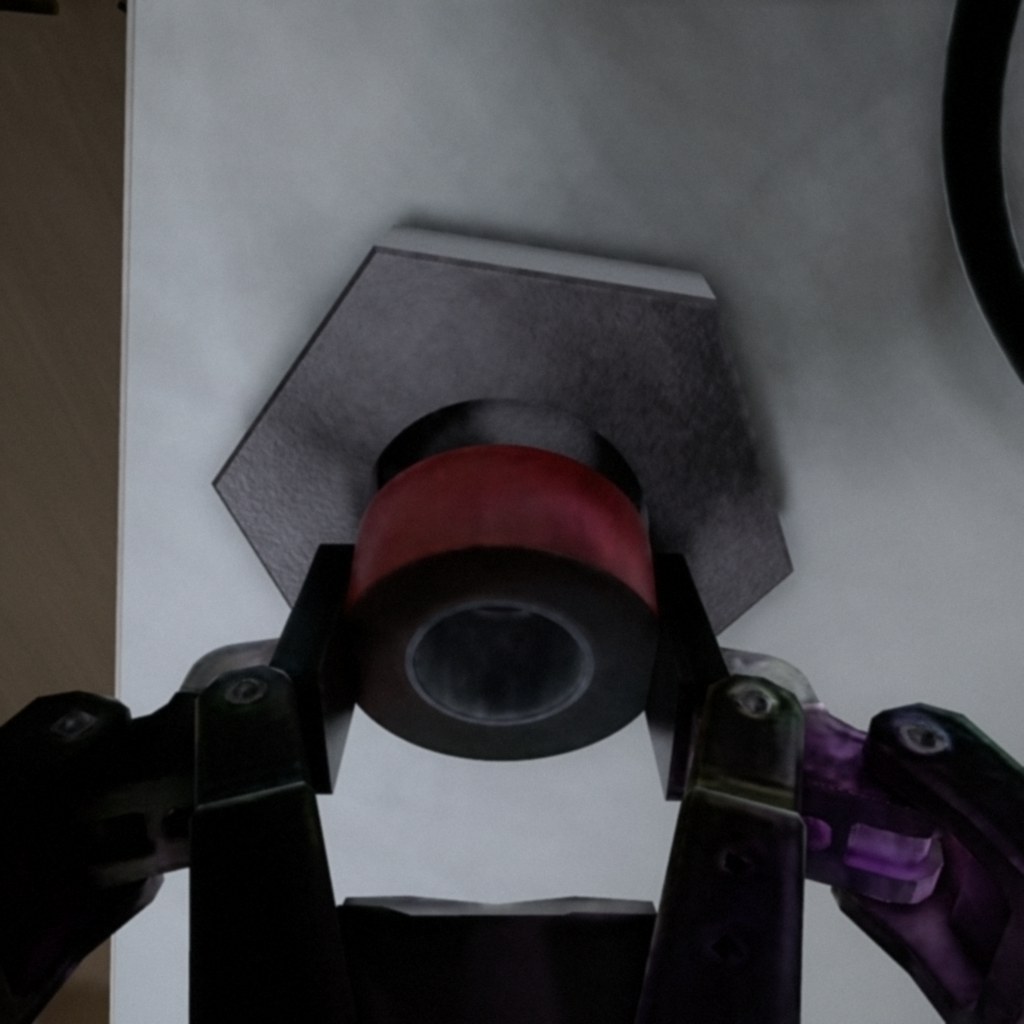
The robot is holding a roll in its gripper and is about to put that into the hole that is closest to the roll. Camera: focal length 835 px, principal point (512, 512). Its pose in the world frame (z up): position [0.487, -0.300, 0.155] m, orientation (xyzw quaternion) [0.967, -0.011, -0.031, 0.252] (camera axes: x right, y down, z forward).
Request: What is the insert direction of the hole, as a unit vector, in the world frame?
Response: [0.00, 0.00, -1.00]
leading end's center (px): (503, 559)
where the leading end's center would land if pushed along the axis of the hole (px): (507, 530)

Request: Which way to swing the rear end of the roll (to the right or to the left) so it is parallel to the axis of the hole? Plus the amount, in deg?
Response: 4 degrees left
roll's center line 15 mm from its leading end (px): (502, 621)

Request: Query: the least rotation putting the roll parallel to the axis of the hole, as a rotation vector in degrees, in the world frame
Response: [-10, -2, 0]
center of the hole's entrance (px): (504, 529)
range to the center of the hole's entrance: 15.8 cm

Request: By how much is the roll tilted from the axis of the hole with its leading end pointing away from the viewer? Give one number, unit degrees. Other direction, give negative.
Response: -10

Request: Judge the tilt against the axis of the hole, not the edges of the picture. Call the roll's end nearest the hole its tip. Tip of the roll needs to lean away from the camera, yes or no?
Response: Yes
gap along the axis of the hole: 1.0 cm
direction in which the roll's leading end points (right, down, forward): [0.01, -0.64, 0.77]

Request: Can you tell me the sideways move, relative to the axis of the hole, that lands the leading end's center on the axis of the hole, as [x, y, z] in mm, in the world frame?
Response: [-0.4, 0.1, 0.0]
